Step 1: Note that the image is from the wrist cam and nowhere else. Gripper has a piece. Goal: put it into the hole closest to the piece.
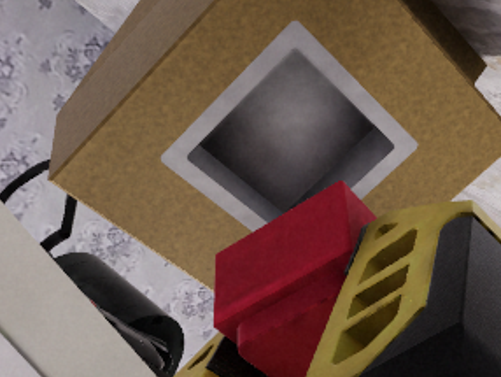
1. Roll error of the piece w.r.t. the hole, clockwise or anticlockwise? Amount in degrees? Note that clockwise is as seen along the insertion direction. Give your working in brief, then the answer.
Across its leading end, its midline runs from (262, 295) to (386, 227)
Matched to the hole, that would run from (267, 299) to (381, 222)
So it's rolled about 6° clockwise
Answer: Clockwise, 6°

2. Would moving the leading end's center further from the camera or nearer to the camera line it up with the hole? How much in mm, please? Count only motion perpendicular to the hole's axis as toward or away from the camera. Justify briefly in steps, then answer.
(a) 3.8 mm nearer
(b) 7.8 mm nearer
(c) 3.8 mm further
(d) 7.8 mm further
Leading end at (322, 262), hole at (293, 152)
Gap along the axis ≈ 34.7 mm
Pushed straight in, it lands at (294, 183)
Its miss has a component of 29.2 px further from the camera
Scale that way ≈ 3.75 px/mm
Offset = 29.2 / 3.75 = 7.8 mm
Answer: b

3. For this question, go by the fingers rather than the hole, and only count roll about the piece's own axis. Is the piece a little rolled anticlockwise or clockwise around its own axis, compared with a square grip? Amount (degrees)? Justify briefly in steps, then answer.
Across its leading end, its midline runs from (262, 295) to (386, 227)
Square in the fingers, that would run from (268, 299) to (381, 222)
So it's rolled about 6° clockwise
Answer: Clockwise, 6°

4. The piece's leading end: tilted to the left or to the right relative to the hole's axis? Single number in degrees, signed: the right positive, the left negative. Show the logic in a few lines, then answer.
Leading end at (322, 262)
10 mm back along its center line: (325, 298)
If it were straight, that would be at (332, 290)
The difference has a component of 8.8 px to the left
At about 5.02 px/mm, that's 8.8 / 5.02 = 1.8 mm
Its back end leans asin(1.8 / 10) = 10° that way, so its leading end points to the right
Answer: 10

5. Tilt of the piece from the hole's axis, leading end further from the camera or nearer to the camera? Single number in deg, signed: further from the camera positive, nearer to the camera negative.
-9

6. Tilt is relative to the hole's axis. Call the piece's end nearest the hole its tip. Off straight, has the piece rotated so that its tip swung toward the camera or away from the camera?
Toward the camera

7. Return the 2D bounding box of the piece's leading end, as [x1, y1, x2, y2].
[213, 178, 425, 331]

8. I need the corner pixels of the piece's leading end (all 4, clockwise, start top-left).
(213, 254), (341, 178), (425, 269), (306, 331)

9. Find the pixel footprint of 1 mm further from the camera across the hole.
3.8

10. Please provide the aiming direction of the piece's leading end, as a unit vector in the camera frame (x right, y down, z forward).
[-0.10, -0.75, 0.66]
